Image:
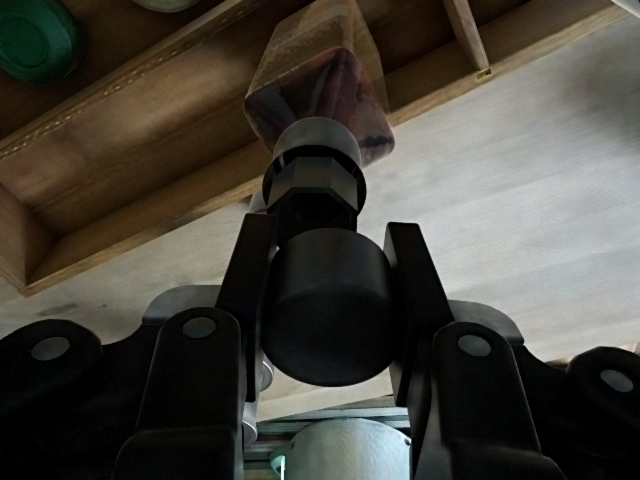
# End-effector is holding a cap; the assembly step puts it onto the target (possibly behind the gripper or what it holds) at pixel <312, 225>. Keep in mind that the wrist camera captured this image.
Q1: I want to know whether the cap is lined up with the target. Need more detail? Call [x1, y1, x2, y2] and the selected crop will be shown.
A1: [130, 140, 420, 430]
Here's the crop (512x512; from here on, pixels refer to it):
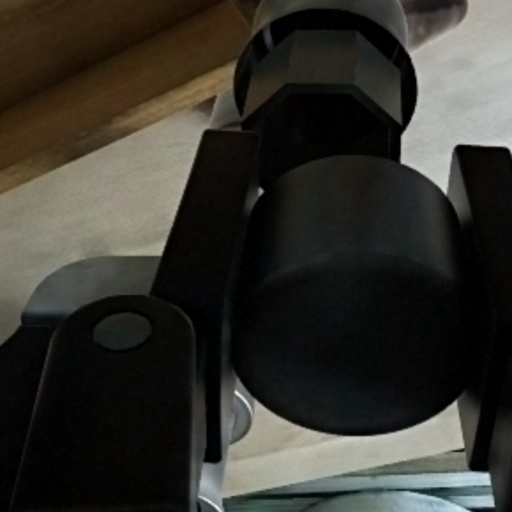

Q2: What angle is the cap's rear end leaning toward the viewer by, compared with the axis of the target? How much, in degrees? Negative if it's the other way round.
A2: 2

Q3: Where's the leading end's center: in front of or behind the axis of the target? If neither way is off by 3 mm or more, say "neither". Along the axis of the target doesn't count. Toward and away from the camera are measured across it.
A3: Behind

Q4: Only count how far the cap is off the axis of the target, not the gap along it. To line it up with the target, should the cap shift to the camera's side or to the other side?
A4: the camera's side

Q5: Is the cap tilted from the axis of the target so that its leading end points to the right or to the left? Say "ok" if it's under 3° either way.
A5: ok

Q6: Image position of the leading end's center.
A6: (353, 245)

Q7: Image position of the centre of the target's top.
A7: (321, 151)

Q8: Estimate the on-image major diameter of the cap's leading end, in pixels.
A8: 218 px

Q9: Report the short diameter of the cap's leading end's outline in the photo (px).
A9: 170 px

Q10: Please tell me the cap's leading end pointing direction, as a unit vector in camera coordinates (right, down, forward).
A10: [0.02, -0.57, 0.82]

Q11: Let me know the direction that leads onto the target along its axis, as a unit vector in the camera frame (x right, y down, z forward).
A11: [0.04, -0.60, 0.80]

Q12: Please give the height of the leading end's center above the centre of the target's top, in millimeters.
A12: 12.8 mm

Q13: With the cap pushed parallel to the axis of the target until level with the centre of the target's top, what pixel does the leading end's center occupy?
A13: (356, 182)
